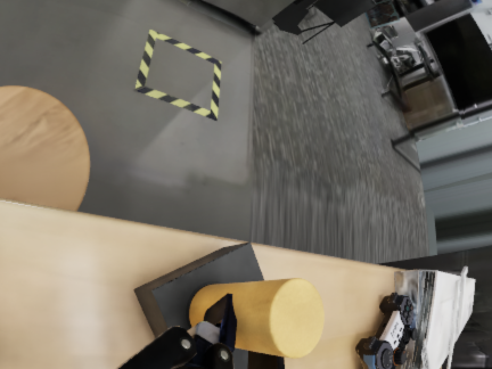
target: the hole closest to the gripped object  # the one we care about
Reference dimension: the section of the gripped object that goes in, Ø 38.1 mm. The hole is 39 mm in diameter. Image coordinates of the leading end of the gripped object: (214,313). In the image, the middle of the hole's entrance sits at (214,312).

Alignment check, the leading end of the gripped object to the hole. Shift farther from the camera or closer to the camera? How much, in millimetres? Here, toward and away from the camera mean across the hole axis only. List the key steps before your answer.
Leading end at (214,313), hole at (214,312)
Gap along the axis ≈ 6.6 mm
Pushed straight in, it lands at (208,312)
Its miss has a component of 5.4 px closer to the camera
Scale that way ≈ 1.26 px/mm
Offset = 5.4 / 1.26 = 4.3 mm
Answer: farther, 4.3 mm
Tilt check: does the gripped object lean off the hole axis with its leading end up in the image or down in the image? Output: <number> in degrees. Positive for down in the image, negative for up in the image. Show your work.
Leading end at (214,313)
50 mm back along its center line: (266,317)
If it were straight, that would be at (266,318)
The difference has a component of 1.3 px up in the image
At about 1.91 px/mm, that's 1.3 / 1.91 = 0.7 mm
Its back end leans asin(0.7 / 50) = 1° that way, so its leading end points down in the image
Answer: 1
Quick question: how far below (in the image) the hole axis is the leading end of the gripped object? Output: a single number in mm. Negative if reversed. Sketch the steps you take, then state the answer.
Leading end at (214,313), hole at (214,312)
Gap along the axis ≈ 6.6 mm
Pushed straight in, it lands at (208,312)
Its miss has a component of 0.7 px down in the image
Scale that way ≈ 1.47 px/mm
Offset = 0.7 / 1.47 = 0.5 mm
Answer: 0.5
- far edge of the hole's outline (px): (237,314)
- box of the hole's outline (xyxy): [188, 284, 237, 340]
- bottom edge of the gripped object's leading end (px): (211,341)
